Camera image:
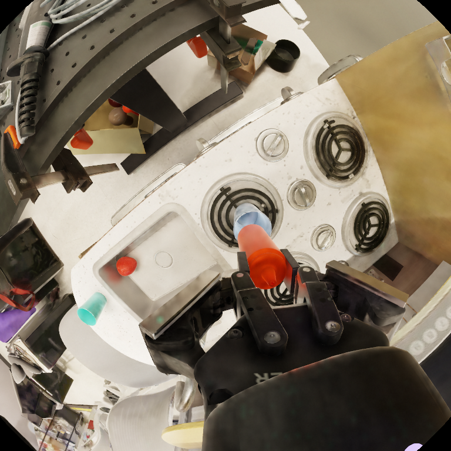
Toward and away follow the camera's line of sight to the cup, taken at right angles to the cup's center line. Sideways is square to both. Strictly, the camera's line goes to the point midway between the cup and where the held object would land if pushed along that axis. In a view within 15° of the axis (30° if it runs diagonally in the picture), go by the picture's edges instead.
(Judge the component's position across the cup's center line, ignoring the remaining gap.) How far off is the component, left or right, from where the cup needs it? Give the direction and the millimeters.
4.9 mm left
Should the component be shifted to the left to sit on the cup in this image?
No
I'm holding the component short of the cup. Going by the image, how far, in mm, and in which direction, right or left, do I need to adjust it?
4.9 mm, right
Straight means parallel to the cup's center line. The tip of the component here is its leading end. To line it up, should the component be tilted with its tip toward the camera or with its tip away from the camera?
Tilt it 5.0° with its tip toward the camera.
